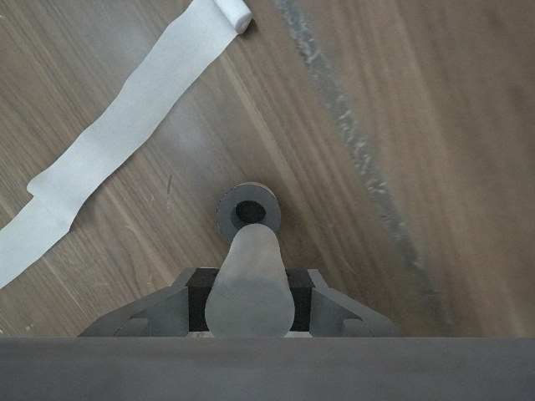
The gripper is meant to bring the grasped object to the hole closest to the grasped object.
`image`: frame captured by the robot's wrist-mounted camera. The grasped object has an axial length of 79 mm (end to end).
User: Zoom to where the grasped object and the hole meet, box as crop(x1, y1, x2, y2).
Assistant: crop(110, 150, 330, 370)
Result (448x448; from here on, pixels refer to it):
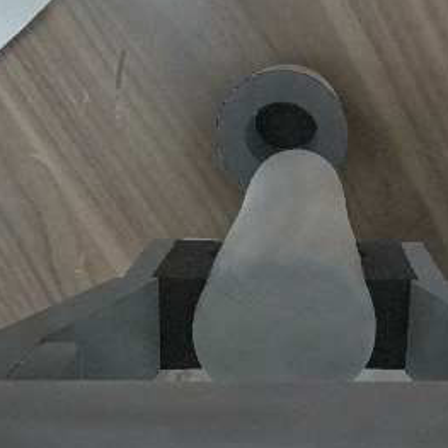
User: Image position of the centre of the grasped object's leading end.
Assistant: (296, 187)
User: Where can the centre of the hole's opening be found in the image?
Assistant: (282, 135)
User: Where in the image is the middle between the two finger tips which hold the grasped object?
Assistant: (289, 267)
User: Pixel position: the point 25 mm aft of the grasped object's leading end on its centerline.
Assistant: (294, 213)
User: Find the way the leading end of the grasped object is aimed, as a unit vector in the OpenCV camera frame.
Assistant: [-0.03, -0.10, 0.99]
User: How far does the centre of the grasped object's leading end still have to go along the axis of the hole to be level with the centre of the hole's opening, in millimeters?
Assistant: Unclear from nearly end-on: roughly 29 to 47 mm. A look from the side would help.
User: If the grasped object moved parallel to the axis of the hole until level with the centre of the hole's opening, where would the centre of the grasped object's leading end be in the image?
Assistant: (299, 160)
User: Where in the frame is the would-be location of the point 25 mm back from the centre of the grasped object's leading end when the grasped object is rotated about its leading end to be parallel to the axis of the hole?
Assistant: (293, 216)
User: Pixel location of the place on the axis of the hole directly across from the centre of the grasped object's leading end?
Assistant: (275, 157)
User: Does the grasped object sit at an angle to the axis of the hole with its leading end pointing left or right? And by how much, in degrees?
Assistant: 0 degrees
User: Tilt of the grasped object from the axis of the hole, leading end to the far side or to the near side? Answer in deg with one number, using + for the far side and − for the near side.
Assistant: +3
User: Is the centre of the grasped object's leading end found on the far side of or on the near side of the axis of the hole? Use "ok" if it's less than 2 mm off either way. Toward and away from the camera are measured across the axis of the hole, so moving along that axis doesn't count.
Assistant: far side
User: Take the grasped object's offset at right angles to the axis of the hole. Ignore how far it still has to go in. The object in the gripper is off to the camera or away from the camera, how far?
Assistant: Away from the camera, 9.5 mm.
